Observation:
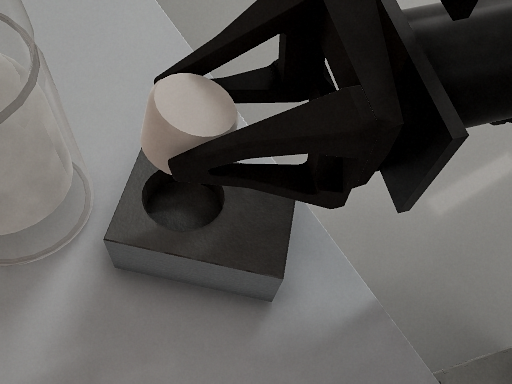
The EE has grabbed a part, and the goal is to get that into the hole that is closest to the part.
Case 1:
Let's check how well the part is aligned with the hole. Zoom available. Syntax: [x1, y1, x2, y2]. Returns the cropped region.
[60, 90, 250, 280]
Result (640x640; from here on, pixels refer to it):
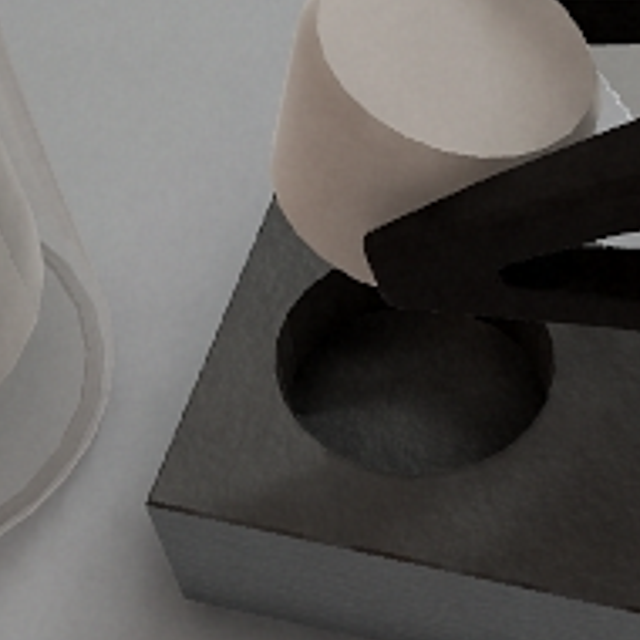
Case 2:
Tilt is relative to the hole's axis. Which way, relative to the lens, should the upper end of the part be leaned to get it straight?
Away from the lens
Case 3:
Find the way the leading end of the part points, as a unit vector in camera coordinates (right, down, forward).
[-0.35, 0.47, 0.81]
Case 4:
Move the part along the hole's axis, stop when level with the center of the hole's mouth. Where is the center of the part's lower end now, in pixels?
[417, 331]
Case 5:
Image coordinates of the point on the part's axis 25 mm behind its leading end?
[456, 68]
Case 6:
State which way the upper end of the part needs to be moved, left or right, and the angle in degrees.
Left, 13 degrees
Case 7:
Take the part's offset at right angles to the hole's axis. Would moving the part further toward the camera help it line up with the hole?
Yes
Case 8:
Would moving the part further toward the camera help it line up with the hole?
Yes
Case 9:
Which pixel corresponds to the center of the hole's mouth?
[416, 356]
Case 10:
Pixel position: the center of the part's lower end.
[412, 183]
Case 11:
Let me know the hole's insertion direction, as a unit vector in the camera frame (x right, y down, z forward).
[-0.12, 0.52, 0.85]
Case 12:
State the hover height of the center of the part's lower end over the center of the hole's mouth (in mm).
38 mm
